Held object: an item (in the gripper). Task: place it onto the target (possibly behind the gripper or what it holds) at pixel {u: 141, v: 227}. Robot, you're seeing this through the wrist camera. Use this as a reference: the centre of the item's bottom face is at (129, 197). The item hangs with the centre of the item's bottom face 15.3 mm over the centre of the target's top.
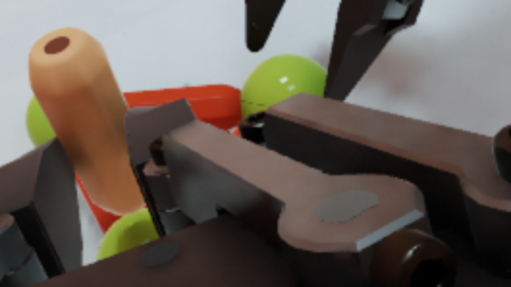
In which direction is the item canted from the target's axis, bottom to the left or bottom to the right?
Right

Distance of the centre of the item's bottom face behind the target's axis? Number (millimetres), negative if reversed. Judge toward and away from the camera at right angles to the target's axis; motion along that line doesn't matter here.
-2.7
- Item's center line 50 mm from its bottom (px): (57, 47)
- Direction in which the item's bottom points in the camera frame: [0.29, 0.67, 0.68]
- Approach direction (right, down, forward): [0.20, 0.72, 0.66]
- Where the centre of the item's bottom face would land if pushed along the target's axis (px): (141, 235)
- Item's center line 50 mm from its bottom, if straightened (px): (78, 36)
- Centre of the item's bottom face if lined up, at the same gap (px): (129, 190)
